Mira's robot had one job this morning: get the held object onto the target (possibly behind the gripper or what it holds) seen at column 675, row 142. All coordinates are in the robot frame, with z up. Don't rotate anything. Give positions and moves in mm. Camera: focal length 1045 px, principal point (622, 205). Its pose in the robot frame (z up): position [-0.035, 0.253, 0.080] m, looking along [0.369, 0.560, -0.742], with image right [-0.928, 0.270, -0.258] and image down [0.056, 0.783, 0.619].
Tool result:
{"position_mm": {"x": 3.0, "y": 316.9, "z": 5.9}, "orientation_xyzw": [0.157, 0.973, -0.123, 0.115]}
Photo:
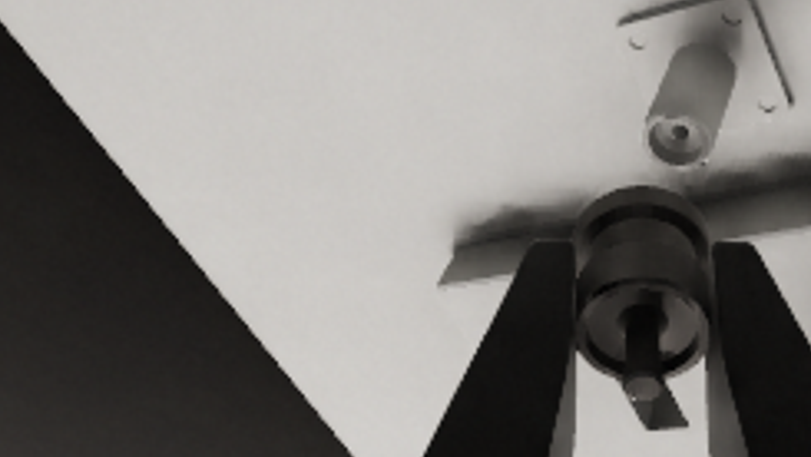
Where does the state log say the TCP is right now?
{"x": 3.0, "y": 316.9, "z": 5.9}
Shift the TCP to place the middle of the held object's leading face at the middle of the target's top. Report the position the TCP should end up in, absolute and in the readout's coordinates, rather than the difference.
{"x": 0.3, "y": 311.9, "z": -4.7}
